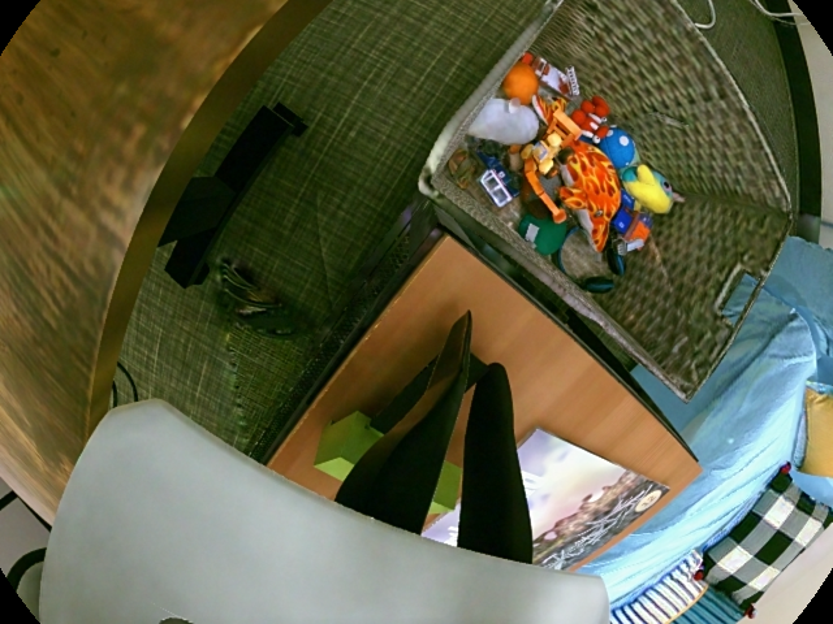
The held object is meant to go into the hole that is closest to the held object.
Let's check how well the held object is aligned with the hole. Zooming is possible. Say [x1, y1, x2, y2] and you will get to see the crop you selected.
[300, 310, 480, 490]
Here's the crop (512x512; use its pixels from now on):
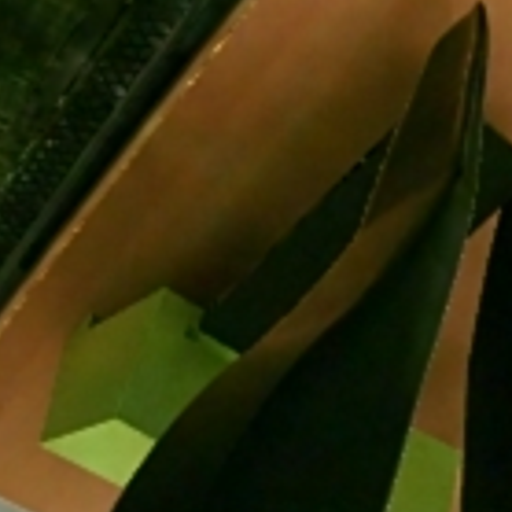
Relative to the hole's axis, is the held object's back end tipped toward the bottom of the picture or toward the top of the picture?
Up
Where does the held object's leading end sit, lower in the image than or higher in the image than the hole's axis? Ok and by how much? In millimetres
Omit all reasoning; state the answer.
0 mm
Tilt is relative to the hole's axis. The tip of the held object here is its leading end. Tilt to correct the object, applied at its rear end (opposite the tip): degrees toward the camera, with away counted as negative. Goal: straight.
20°
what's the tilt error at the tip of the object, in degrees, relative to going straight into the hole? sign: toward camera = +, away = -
+20°
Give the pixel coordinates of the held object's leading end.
(246, 356)
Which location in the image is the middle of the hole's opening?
(240, 361)
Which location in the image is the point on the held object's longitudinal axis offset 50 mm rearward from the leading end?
(424, 192)
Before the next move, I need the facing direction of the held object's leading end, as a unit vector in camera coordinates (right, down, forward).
[-0.66, 0.71, 0.25]
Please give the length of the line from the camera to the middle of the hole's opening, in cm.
19.2 cm
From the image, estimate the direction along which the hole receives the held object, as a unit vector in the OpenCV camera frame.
[-0.61, 0.49, 0.62]
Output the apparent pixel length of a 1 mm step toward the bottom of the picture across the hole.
5.0
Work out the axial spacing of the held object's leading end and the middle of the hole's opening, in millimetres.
2 mm
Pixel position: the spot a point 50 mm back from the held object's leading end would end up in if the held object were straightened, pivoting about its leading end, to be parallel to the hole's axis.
(419, 283)
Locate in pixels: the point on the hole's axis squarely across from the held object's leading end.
(246, 359)
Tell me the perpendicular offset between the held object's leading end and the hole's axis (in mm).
1 mm
